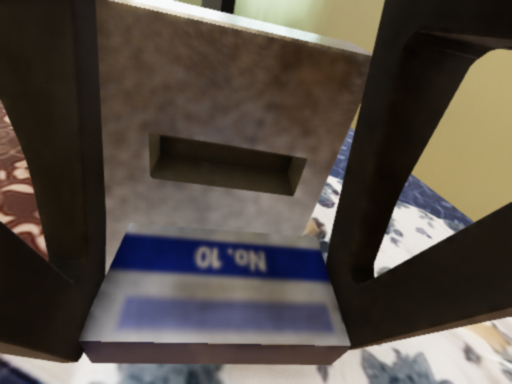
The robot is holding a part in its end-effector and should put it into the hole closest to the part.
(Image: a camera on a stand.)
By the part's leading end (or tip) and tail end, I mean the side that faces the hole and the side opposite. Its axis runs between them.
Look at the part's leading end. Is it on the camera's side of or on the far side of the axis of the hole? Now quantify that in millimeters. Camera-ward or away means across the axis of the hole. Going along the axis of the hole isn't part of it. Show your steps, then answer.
Leading end at (225, 243), hole at (228, 167)
Gap along the axis ≈ 33.3 mm
Pushed straight in, it lands at (228, 176)
Its miss has a component of 8.4 px away from the camera
Scale that way ≈ 2.28 px/mm
Offset = 8.4 / 2.28 = 3.7 mm
=> far side, 3.7 mm
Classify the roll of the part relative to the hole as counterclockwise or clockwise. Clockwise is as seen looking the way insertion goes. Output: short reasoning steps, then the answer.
Across its leading end, its midline runs from (132, 237) to (310, 249)
Matched to the hole, that would run from (132, 235) to (309, 251)
So it's rolled about 2° counterclockwise
=> counterclockwise
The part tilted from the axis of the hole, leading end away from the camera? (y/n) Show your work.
Leading end at (225, 243)
20 mm back along its center line: (222, 317)
If it were straight, that would be at (223, 313)
The difference has a component of 4.5 px away from the camera
At about 2.38 px/mm, that's 4.5 / 2.38 = 1.9 mm
Its tail end leans asin(1.9 / 20) = 5° that way, so its leading end points towards the camera
=> no
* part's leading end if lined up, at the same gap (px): (225, 234)
